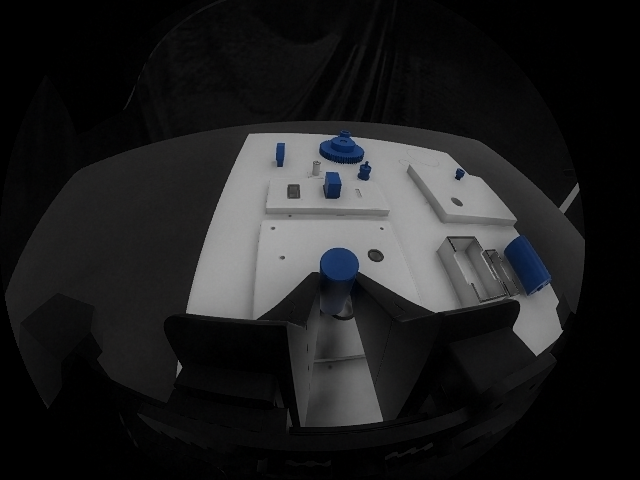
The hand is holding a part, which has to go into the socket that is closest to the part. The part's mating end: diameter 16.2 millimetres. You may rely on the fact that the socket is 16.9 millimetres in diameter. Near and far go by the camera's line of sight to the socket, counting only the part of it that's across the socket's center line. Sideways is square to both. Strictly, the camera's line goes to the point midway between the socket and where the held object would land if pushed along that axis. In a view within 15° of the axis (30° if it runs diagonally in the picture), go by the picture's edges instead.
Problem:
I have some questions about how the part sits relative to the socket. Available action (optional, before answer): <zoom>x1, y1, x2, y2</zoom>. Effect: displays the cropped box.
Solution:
<zoom>270, 220, 390, 340</zoom>
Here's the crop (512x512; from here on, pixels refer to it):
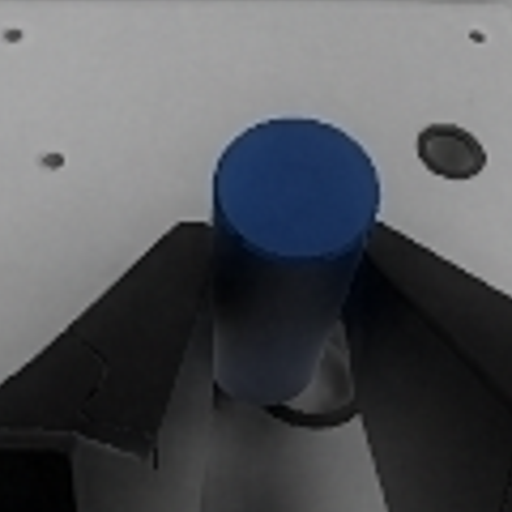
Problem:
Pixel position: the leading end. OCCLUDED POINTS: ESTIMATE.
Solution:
(263, 352)
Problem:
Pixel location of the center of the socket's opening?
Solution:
(311, 359)
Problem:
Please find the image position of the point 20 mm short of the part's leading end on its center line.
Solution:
(273, 300)
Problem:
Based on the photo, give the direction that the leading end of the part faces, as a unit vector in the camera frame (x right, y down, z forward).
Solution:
[-0.02, 0.57, 0.82]
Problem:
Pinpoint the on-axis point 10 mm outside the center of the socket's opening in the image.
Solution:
(324, 327)
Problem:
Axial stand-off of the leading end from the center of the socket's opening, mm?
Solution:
3 mm
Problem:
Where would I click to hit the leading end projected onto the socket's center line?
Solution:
(314, 351)
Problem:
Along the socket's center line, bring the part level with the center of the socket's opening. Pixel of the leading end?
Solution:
(260, 360)
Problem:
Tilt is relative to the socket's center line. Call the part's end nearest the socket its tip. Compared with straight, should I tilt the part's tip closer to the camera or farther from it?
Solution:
Closer to the camera.
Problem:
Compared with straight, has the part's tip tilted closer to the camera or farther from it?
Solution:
Farther from the camera.
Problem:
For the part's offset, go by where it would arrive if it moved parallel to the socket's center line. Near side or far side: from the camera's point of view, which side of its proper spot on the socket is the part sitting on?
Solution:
Near side
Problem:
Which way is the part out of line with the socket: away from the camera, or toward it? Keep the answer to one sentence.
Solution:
It is out of line toward the camera.
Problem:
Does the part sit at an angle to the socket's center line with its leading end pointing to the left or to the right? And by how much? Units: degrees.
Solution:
Right, 1°
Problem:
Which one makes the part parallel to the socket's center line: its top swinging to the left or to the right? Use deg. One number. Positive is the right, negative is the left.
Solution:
1
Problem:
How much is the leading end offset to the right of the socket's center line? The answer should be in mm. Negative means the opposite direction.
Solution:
-7
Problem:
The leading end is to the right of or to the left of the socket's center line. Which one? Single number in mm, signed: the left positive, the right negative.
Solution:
7
